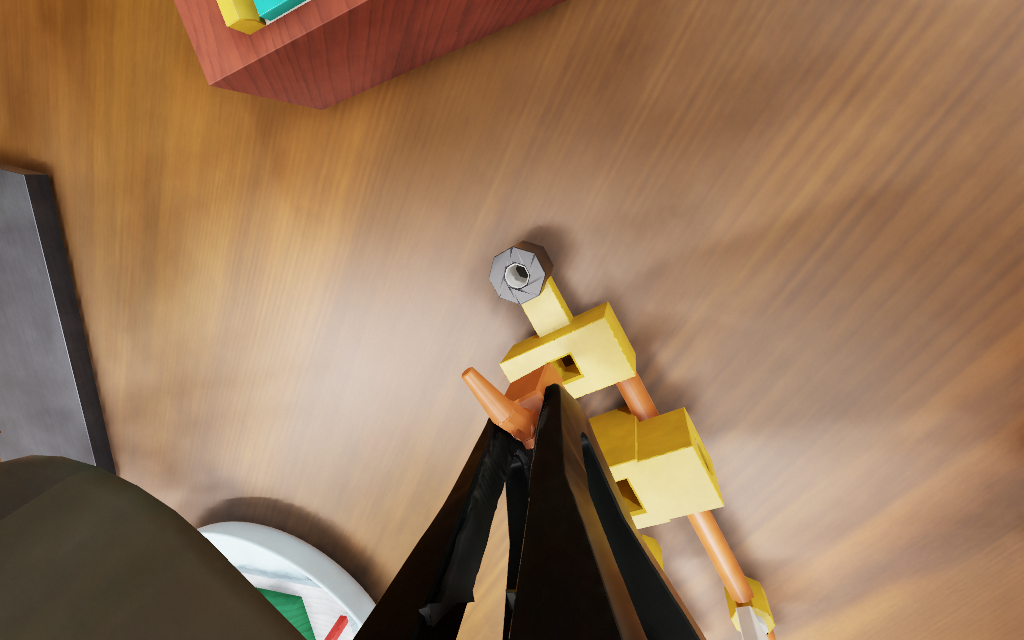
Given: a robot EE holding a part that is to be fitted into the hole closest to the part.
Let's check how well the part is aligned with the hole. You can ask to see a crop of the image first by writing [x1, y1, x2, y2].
[500, 320, 620, 440]
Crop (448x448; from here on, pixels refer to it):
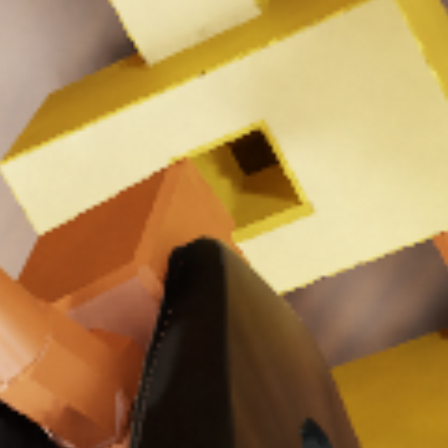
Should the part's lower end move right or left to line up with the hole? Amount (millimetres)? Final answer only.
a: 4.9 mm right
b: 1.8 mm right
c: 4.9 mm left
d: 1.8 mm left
a
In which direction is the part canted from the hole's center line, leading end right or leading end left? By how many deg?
left, 2°
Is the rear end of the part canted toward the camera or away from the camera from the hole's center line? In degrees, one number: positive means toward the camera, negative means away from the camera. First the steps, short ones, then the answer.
If it were straight, the part would be seen about 28° from end-on
It's seen about 29° from end-on
Its rear end leans 29 - 28 = 1° away from the camera, so its leading end points toward the camera
Answer: -1
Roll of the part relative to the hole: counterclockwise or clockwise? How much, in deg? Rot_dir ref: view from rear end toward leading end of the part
counterclockwise, 5°
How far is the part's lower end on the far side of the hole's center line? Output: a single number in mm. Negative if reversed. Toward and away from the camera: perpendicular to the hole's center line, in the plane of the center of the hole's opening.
-2.6
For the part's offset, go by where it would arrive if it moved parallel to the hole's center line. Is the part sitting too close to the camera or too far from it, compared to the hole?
Too close
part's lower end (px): (180, 194)
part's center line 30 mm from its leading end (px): (115, 384)
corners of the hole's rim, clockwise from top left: (175, 162), (261, 125), (308, 210), (221, 244)
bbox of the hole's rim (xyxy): [175, 125, 308, 244]
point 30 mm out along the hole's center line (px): (184, 343)
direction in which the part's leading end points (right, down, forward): [0.24, -0.35, 0.90]
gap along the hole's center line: 11.4 mm
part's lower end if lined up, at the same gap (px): (222, 238)
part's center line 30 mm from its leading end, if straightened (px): (104, 367)
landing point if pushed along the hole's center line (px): (202, 144)
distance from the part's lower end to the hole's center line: 5.6 mm
